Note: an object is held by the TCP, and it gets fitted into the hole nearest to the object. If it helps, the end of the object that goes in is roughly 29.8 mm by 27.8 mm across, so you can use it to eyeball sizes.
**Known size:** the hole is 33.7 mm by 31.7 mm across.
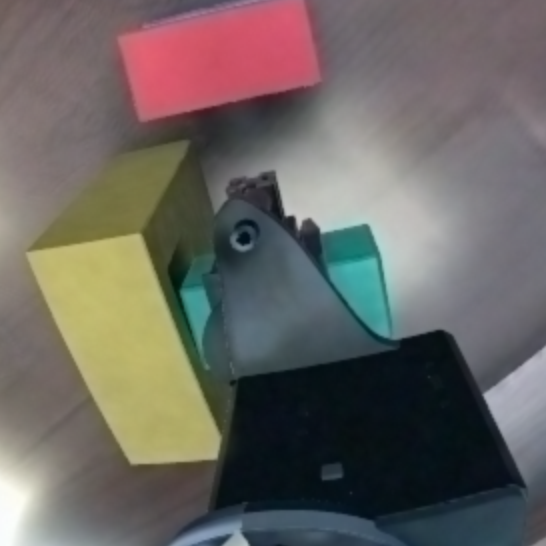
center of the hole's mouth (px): (191, 290)
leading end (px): (198, 311)
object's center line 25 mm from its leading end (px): (273, 299)
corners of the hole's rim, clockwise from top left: (184, 225), (210, 305), (199, 359), (166, 270)
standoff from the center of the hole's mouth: 0.0010 m
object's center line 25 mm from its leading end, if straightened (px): (273, 298)
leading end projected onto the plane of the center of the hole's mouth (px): (195, 311)

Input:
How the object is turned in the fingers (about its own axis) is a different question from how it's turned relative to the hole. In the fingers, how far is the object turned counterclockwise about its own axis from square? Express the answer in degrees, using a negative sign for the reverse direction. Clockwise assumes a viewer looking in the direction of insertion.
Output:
-1

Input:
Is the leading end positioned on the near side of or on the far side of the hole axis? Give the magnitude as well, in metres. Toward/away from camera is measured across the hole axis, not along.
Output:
Unclear from this view: somewhere between 0.0030 m to the near side and 0.0080 m to the far side. A closer look or another angle would help.

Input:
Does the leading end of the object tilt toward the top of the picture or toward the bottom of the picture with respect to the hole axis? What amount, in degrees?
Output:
up, 1 deg

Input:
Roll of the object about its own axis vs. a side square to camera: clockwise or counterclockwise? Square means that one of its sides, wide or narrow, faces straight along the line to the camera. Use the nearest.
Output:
counterclockwise

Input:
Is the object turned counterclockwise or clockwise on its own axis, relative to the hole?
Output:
clockwise
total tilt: 1 deg
